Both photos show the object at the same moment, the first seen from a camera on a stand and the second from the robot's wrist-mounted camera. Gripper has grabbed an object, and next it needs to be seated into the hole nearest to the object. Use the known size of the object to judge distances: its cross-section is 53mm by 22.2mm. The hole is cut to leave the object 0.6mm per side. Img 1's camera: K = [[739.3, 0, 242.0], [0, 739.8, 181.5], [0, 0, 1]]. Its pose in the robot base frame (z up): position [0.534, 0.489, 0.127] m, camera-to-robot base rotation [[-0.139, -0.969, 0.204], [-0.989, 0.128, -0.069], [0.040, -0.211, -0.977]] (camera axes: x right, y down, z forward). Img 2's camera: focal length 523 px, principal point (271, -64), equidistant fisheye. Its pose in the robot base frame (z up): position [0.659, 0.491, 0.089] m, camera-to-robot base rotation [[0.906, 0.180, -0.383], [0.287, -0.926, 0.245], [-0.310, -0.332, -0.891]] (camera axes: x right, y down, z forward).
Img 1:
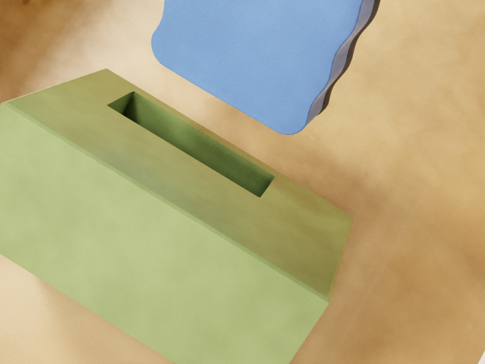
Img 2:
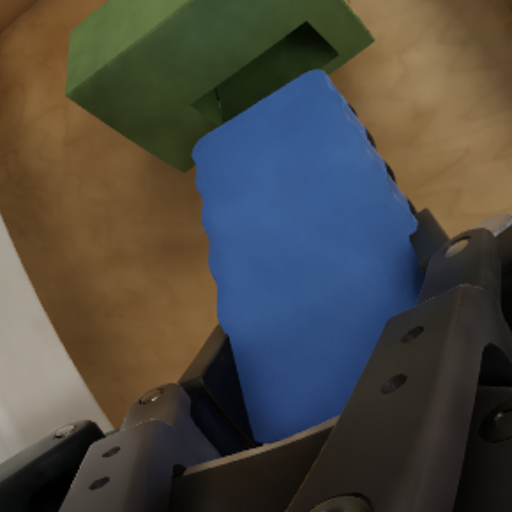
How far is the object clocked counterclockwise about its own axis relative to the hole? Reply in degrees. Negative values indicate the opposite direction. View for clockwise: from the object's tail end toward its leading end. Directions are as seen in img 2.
-6
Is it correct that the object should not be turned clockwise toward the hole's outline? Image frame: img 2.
Yes
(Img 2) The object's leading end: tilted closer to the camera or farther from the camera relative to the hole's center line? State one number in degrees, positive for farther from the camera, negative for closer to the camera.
10
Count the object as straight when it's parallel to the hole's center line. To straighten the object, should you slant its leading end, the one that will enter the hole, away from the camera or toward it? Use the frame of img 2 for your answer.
toward
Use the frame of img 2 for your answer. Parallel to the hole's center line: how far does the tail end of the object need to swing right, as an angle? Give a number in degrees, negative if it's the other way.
1
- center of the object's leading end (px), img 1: (232, 89)
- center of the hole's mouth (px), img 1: (193, 141)
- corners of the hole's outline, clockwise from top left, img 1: (104, 104), (133, 91), (275, 176), (260, 198)
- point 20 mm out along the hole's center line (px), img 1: (222, 86)
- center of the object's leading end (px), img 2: (271, 123)
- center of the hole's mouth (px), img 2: (265, 80)
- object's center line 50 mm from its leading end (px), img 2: (310, 232)
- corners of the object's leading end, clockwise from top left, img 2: (196, 138), (314, 65), (343, 107), (232, 174)
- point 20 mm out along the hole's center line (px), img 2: (280, 118)
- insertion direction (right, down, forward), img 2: [-0.26, -0.43, 0.86]
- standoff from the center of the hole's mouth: 2.11 cm
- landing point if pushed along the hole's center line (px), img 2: (256, 83)
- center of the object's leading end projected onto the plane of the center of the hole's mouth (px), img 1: (200, 148)
